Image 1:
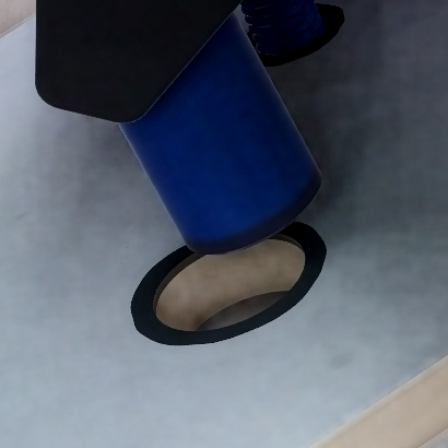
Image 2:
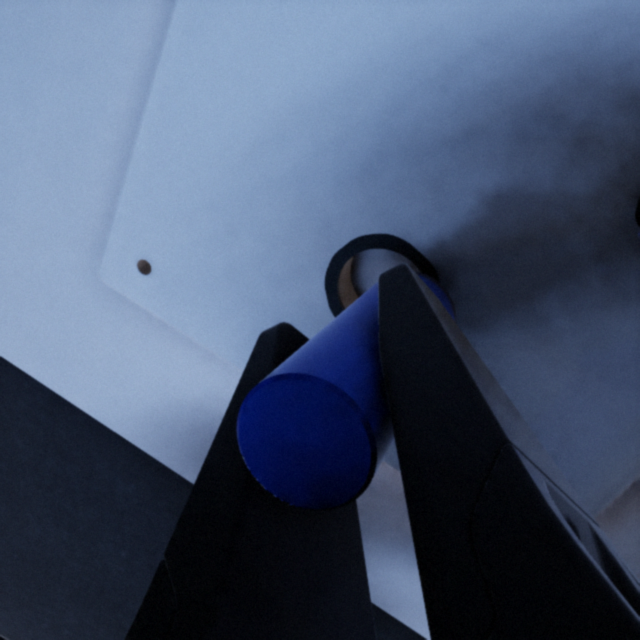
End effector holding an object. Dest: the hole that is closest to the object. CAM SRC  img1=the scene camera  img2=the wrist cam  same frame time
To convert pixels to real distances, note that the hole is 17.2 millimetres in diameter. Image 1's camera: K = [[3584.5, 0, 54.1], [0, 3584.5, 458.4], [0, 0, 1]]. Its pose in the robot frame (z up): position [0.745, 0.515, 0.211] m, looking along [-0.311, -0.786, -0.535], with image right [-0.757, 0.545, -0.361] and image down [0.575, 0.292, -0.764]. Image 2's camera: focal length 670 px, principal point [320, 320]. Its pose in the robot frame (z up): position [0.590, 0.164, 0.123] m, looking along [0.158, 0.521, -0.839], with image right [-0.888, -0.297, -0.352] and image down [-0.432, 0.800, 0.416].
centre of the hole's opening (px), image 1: [228, 281]
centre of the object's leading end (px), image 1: [255, 211]
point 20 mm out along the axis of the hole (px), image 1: [163, 127]
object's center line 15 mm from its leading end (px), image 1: [191, 97]
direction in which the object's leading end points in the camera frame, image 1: [0.47, 0.77, 0.44]
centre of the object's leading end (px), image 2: [409, 315]
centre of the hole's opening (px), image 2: [381, 293]
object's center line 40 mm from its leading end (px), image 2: [332, 407]
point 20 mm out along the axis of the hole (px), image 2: [346, 342]
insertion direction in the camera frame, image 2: [0.35, -0.42, 0.84]
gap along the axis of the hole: 4.5 mm
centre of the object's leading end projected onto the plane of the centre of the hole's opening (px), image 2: [415, 305]
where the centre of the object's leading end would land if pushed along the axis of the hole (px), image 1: [269, 245]
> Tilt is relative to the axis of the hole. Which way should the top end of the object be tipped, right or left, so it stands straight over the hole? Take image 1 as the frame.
It should be tipped right.
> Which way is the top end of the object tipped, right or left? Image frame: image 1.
It's tipped left.
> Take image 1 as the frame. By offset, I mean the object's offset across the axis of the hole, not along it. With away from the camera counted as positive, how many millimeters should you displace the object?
-3.6 mm
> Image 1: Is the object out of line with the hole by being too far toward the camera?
No
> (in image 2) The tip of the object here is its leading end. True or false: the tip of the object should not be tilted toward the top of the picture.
False
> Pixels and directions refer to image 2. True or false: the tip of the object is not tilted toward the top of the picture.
True
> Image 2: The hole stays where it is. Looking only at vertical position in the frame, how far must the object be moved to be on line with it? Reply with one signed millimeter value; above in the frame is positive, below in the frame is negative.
+1.3 mm
